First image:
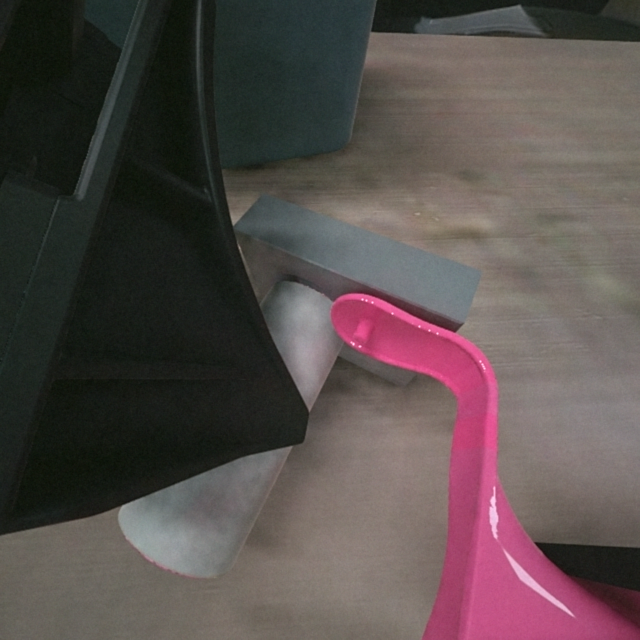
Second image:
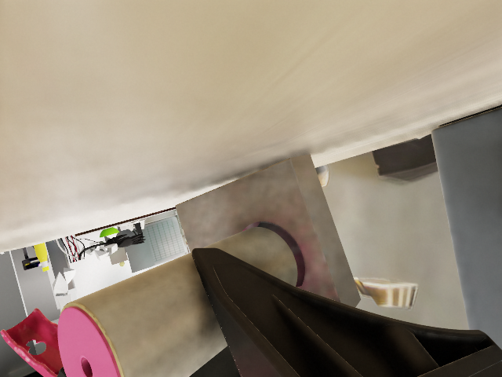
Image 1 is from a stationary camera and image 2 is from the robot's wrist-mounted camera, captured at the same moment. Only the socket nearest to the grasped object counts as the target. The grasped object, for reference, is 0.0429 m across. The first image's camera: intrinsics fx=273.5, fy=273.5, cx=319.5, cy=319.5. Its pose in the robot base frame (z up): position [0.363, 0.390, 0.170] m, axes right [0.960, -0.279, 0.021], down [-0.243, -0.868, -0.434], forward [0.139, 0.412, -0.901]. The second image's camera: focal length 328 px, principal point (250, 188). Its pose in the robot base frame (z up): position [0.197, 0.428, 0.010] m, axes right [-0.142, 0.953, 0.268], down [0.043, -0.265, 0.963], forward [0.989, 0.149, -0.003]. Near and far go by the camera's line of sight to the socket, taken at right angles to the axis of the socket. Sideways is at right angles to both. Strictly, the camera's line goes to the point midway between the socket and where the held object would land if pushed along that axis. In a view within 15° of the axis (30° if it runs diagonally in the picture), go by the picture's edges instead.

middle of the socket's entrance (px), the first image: (309, 306)
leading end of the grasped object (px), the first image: (311, 309)
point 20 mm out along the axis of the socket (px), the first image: (288, 339)
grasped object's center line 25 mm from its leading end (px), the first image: (285, 352)
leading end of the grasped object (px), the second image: (264, 264)
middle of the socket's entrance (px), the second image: (268, 261)
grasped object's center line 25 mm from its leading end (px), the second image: (236, 280)
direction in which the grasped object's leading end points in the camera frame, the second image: [0.60, -0.15, 0.78]
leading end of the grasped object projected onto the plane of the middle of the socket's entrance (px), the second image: (266, 263)
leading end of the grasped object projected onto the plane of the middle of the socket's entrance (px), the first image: (312, 306)

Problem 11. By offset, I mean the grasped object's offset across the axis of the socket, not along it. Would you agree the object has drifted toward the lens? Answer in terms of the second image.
No

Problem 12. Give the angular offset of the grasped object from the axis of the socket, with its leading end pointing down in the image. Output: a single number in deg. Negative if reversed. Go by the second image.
1

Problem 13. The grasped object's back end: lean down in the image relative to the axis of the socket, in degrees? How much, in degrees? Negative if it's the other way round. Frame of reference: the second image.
-1

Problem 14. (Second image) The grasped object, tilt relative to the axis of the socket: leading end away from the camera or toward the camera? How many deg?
2 deg toward

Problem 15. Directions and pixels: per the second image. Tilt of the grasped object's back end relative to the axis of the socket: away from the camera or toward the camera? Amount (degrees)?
2 deg away
